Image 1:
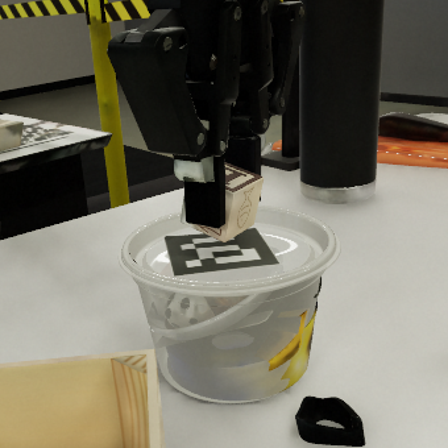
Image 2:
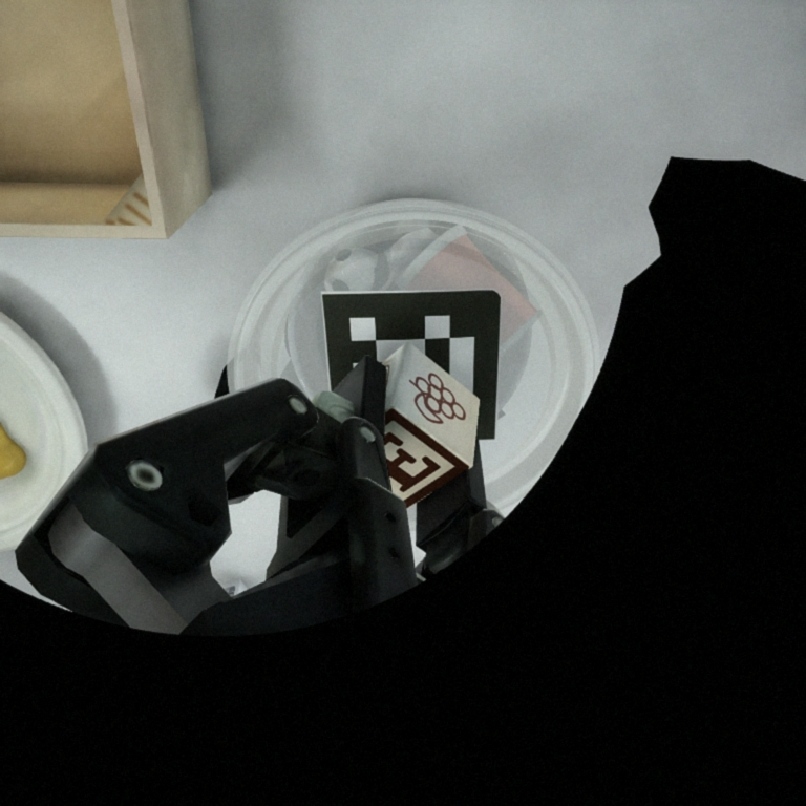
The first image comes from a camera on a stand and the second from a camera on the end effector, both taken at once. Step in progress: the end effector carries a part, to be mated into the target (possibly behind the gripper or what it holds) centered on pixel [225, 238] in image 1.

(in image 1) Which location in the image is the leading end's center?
(217, 224)

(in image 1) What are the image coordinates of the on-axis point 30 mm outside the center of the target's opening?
(223, 186)

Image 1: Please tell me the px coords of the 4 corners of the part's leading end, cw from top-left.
(179, 222), (210, 206), (254, 225), (224, 243)

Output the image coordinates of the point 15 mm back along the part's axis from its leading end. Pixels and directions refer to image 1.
(221, 199)

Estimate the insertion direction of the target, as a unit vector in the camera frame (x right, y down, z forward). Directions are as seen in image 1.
[0.11, 0.91, 0.39]

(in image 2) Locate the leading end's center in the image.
(412, 395)

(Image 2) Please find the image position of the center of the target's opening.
(414, 393)

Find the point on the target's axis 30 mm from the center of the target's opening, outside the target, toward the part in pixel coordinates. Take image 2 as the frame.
(417, 445)

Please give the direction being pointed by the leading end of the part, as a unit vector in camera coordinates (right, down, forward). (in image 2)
[0.15, -0.64, 0.75]

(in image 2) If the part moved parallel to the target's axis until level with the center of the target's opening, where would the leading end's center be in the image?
(411, 381)

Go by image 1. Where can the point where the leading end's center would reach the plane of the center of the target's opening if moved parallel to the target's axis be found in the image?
(217, 239)

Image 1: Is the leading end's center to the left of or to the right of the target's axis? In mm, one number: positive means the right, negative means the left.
-4

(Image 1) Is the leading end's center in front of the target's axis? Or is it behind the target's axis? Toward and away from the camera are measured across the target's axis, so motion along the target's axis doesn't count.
in front

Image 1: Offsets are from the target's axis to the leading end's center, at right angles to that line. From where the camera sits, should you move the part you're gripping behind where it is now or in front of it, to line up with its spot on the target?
Behind

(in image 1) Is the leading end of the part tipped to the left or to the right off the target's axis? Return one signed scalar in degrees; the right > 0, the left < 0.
-12

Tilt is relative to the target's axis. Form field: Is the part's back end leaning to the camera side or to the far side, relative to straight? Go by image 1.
The back end leans 8° to the camera side.

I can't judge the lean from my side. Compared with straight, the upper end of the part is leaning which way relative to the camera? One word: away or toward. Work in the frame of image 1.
toward
